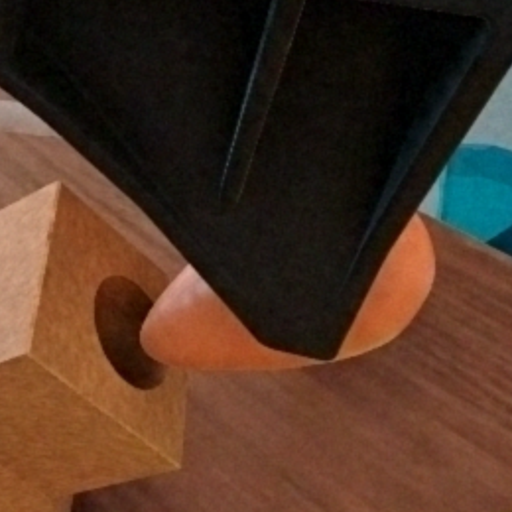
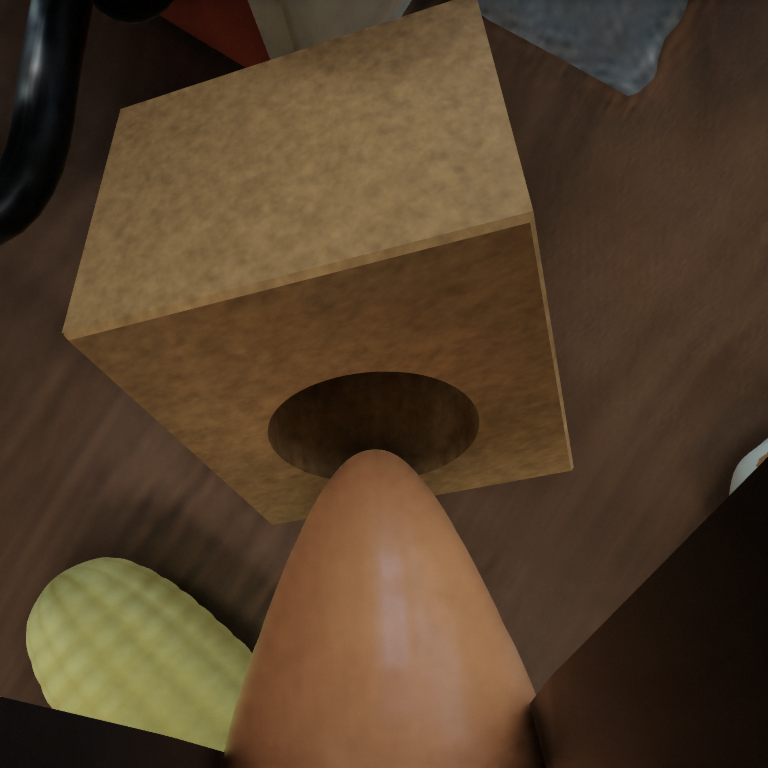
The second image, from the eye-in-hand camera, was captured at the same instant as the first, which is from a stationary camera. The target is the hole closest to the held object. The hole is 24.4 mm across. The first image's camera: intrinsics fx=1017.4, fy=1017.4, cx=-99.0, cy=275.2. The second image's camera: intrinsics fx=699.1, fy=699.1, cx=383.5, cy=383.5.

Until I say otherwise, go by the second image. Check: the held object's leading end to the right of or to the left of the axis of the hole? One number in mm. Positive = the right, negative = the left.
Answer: 0
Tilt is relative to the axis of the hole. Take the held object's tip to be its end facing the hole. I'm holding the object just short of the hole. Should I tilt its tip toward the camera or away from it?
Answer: Toward the camera.
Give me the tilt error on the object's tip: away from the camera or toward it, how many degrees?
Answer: Away from the camera, 4°
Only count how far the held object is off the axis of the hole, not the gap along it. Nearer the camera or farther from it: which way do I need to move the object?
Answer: Nearer the camera.
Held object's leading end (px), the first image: (146, 345)
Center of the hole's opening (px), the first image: (132, 331)
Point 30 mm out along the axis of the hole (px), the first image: (264, 285)
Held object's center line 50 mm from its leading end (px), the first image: (374, 249)
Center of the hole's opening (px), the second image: (375, 433)
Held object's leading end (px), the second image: (373, 456)
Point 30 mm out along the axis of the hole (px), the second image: (392, 717)
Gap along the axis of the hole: 1 mm
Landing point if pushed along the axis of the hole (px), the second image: (373, 450)
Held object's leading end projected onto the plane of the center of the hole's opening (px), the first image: (143, 346)
